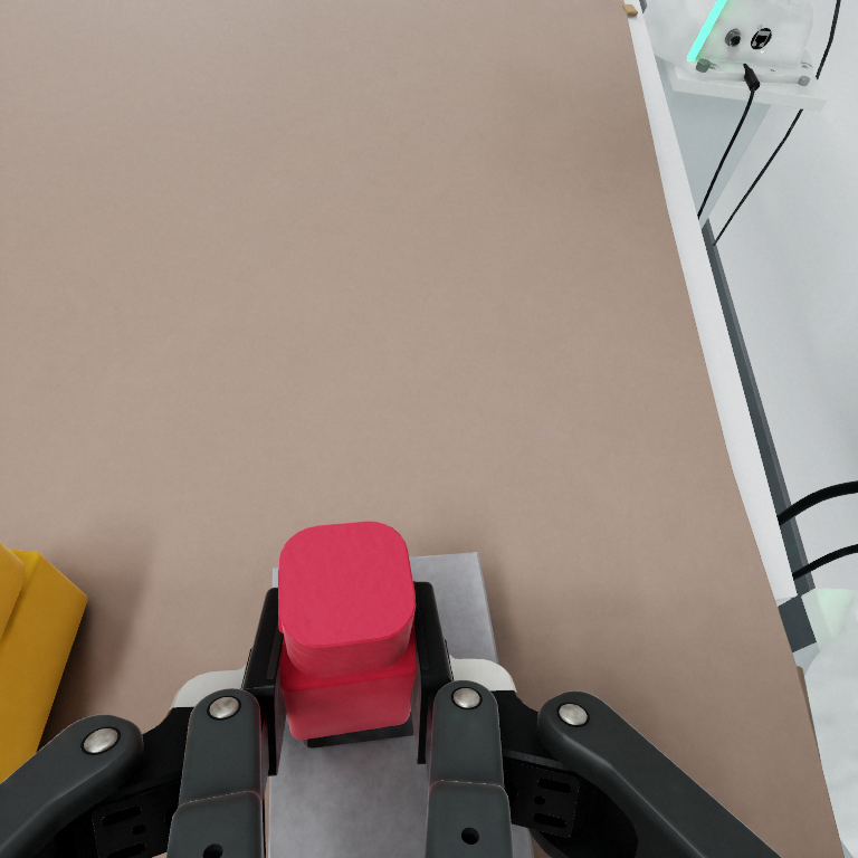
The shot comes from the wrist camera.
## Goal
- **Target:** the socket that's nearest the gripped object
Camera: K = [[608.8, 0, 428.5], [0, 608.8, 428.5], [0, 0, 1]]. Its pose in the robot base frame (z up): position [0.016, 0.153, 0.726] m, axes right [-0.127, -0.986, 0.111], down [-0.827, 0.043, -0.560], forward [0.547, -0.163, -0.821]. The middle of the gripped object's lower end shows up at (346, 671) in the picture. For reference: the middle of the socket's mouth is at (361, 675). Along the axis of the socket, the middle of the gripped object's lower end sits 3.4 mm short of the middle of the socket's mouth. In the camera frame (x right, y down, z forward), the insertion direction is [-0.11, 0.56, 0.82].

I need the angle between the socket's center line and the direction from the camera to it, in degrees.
12°
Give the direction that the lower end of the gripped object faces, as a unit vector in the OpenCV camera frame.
[-0.10, 0.64, 0.76]
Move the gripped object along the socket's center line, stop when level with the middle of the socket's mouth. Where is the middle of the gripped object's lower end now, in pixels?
(346, 674)
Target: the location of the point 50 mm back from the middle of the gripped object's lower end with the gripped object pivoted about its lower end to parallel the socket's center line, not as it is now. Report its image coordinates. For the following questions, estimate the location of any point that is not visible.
(347, 614)
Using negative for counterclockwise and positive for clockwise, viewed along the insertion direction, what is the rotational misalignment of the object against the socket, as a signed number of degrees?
-2°
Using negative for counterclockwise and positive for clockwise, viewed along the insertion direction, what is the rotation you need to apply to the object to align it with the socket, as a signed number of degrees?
+2°
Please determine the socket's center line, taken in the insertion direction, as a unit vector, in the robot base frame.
[0.00, 0.00, -1.00]
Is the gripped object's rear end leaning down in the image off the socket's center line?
no
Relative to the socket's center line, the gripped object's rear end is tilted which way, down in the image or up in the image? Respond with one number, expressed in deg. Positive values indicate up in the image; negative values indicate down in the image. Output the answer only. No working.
+6
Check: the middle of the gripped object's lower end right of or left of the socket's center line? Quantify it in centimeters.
left, 0.41 cm
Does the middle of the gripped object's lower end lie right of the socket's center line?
no
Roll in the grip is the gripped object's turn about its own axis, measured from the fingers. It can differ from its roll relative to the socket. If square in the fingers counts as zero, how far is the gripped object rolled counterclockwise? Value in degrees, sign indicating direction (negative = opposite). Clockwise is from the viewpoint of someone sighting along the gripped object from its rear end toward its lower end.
+6
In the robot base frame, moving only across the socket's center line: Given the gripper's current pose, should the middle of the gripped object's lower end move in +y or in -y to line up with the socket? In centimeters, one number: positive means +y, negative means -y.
-0.40
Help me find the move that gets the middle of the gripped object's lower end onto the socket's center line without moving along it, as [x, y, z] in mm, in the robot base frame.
[-0.6, -4.0, 0.0]
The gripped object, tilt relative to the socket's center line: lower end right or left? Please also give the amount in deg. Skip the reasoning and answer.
0°
